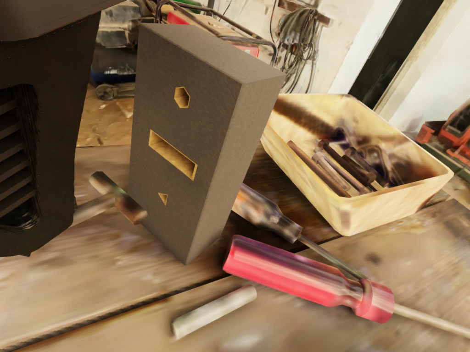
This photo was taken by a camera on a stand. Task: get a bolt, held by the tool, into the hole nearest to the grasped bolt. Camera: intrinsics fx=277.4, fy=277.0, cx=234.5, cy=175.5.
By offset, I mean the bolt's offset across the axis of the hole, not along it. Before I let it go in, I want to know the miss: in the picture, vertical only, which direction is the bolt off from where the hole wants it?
Down
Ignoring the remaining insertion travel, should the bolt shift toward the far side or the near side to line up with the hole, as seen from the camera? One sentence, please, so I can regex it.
It should shift toward the far side.
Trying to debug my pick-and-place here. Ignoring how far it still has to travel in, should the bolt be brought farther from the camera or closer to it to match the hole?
Farther
